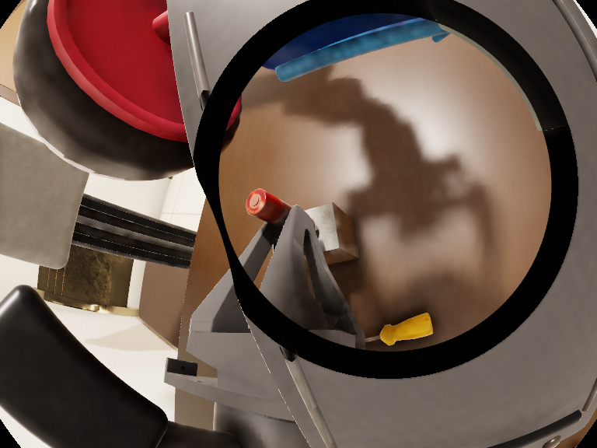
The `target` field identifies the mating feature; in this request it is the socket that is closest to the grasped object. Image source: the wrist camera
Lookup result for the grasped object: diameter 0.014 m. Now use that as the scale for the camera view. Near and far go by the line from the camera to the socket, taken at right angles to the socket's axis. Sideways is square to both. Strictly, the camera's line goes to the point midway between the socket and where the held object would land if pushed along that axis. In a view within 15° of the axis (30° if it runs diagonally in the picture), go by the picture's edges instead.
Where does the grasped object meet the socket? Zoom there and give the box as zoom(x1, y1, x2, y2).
zoom(230, 190, 340, 300)
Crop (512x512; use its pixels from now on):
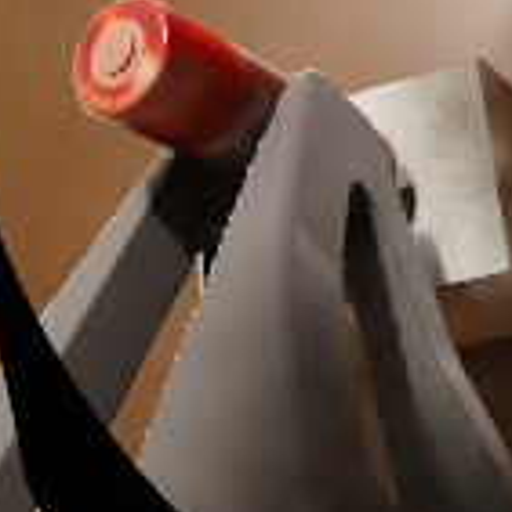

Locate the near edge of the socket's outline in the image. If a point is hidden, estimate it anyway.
(408, 233)

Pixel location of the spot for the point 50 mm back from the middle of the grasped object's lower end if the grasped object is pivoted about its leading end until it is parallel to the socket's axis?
(133, 56)

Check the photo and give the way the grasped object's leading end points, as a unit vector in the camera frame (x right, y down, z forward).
[0.54, 0.27, 0.80]

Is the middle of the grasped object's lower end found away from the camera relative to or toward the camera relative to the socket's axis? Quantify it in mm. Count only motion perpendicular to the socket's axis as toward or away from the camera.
Toward, 0.3 mm

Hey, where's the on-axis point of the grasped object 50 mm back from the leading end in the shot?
(112, 50)

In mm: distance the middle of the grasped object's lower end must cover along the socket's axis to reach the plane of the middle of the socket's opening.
5.7 mm

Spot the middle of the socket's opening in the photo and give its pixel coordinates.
(359, 207)

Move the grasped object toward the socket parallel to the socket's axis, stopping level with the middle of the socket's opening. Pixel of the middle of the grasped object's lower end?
(373, 184)

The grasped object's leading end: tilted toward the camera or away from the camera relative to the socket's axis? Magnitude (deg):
Toward, 4 degrees

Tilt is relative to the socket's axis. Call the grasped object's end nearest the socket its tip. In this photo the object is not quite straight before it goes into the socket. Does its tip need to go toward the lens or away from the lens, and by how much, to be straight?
Away from the lens, 4°

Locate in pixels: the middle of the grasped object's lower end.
(354, 174)

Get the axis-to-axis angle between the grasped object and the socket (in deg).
4 degrees
